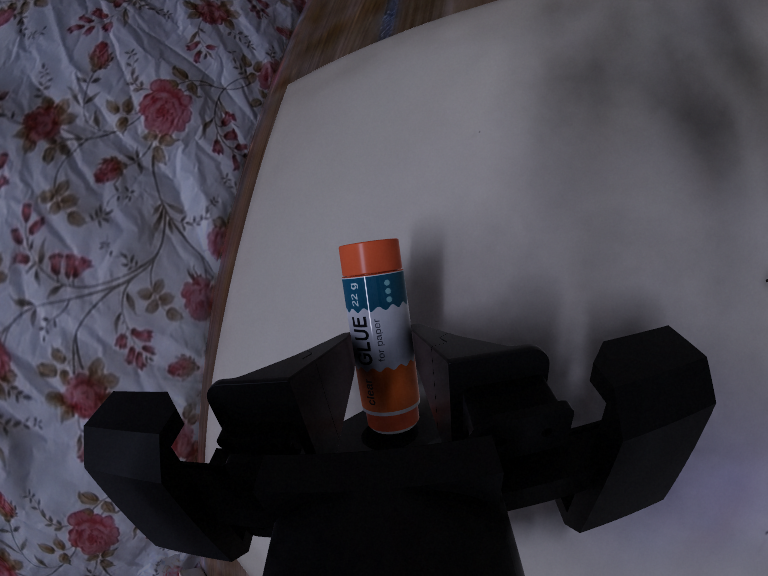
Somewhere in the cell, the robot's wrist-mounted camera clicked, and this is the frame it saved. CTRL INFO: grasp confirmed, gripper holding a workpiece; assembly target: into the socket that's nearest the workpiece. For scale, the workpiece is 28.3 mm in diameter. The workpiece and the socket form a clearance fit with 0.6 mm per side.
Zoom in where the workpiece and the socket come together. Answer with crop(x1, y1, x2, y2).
crop(270, 180, 570, 480)
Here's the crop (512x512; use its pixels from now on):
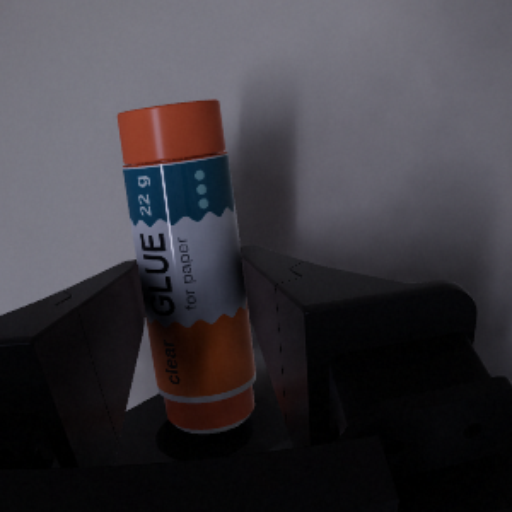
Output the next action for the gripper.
Tilt the workpiece's rear end 5.7° nearer to the camera, pivoting on its leading end. Shift the workpiece 3 mm to the left and 1 mm further from the camera. Then slide it straight in.
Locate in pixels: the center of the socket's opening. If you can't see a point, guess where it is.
x=204, y=432
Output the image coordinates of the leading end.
x=211, y=415
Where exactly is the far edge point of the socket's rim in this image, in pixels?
x=200, y=407
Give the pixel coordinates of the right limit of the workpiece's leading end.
x=251, y=409
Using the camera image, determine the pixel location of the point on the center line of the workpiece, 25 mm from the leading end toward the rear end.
x=200, y=337
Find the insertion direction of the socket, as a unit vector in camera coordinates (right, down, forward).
[0.15, 0.97, 0.19]
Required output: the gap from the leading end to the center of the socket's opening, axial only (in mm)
6
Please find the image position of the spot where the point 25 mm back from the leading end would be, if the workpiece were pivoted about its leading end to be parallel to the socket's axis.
x=199, y=341
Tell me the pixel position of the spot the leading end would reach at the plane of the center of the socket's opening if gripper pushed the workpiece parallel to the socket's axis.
x=214, y=432
